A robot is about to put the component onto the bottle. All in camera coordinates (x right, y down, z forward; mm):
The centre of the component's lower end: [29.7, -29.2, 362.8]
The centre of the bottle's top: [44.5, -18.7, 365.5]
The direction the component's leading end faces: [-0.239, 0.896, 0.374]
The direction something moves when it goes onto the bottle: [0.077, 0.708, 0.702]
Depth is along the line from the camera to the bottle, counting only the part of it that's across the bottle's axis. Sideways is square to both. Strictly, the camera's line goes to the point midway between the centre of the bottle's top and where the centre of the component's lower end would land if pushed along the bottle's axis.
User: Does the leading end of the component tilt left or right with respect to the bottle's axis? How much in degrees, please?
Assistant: left, 16°

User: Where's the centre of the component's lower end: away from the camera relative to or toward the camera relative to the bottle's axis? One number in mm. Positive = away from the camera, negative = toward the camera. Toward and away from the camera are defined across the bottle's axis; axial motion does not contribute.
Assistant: 4.5

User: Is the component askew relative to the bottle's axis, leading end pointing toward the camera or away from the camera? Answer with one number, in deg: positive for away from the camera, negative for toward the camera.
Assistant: -24

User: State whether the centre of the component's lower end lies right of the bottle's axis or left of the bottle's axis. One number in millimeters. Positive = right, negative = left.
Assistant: -14.3
